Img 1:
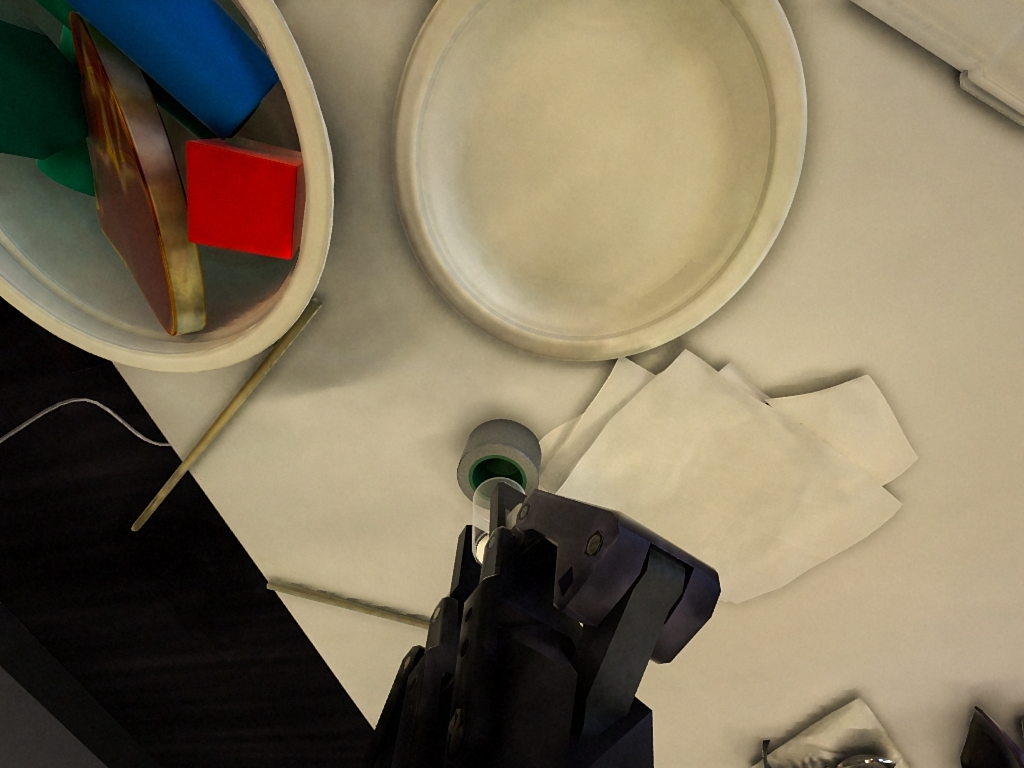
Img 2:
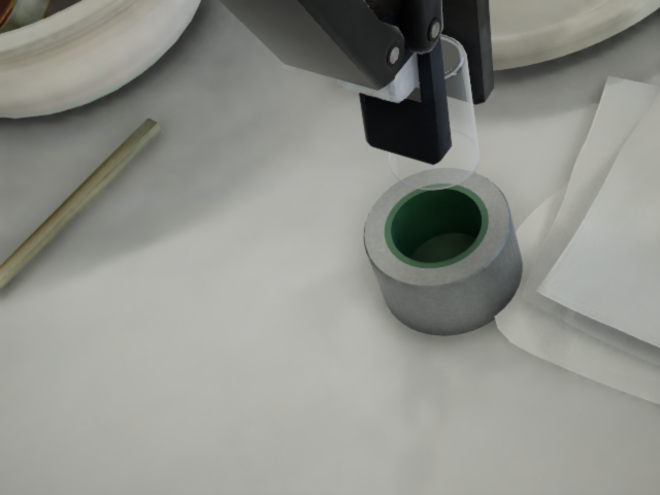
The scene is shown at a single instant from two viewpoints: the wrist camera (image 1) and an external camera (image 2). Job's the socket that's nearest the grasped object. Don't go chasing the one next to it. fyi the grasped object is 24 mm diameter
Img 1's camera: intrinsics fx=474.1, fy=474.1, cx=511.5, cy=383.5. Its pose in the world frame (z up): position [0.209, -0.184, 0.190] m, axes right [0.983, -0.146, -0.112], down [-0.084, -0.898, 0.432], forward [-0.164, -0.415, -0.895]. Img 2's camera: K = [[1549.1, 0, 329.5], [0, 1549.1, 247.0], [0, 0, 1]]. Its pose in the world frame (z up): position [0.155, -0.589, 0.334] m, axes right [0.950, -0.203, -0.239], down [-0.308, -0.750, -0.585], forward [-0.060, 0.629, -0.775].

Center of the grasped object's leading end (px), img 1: x=499, y=500
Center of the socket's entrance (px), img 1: x=497, y=479
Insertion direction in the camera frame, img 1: [0.11, -0.43, 0.89]
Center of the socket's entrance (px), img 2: x=436, y=225
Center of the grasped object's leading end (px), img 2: x=434, y=159
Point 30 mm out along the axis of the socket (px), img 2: x=414, y=156
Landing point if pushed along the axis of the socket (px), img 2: x=449, y=208
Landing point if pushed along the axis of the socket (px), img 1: x=505, y=472
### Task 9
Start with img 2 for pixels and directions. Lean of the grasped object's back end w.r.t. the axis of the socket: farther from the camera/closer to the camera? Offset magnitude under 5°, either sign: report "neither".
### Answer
Farther
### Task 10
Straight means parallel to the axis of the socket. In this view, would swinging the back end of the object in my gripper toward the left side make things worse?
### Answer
No
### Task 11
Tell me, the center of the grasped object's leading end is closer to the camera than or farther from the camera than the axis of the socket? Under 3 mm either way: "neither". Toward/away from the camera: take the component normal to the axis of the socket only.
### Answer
Farther
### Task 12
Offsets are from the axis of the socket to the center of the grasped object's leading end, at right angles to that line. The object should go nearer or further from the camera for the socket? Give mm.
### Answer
Nearer, 4.3 mm.
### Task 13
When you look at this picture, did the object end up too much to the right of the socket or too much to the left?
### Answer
right
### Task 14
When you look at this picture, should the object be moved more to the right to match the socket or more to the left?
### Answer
left
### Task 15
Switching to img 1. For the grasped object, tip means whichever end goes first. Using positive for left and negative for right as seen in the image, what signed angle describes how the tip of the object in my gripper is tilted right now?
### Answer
6°
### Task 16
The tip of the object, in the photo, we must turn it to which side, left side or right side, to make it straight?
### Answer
right
